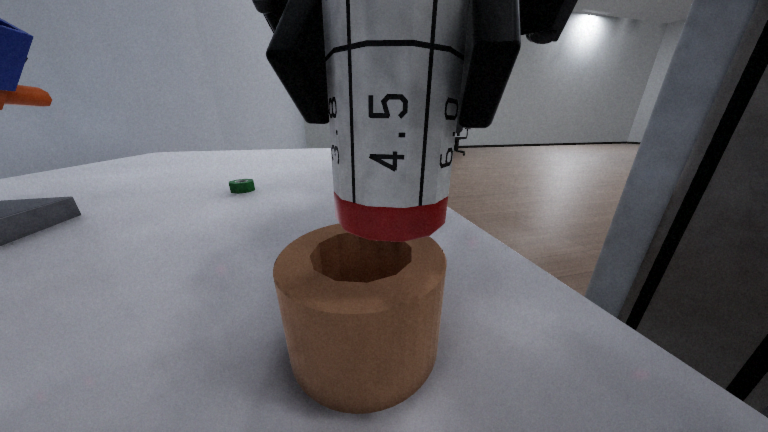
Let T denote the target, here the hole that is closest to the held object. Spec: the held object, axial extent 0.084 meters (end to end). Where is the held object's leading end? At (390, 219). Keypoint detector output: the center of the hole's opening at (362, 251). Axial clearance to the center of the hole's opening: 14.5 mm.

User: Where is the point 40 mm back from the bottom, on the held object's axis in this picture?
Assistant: (394, 58)
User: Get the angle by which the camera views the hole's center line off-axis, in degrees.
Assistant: 61°
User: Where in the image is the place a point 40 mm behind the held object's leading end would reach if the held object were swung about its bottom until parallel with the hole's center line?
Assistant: (391, 58)
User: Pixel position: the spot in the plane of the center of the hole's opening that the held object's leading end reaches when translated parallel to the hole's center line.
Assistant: (389, 262)
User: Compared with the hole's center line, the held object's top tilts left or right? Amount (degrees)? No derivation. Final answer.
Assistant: Right, 1°
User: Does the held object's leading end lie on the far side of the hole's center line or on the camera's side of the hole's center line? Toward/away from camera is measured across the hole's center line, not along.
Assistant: Camera's side
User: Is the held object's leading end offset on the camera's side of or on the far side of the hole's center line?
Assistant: Camera's side
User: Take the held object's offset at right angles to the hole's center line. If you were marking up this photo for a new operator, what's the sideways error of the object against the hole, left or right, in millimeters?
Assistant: Right, 8.9 mm
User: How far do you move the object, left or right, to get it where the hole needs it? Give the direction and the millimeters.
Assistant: 8.9 mm left
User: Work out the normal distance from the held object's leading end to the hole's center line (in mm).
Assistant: 11.5 mm
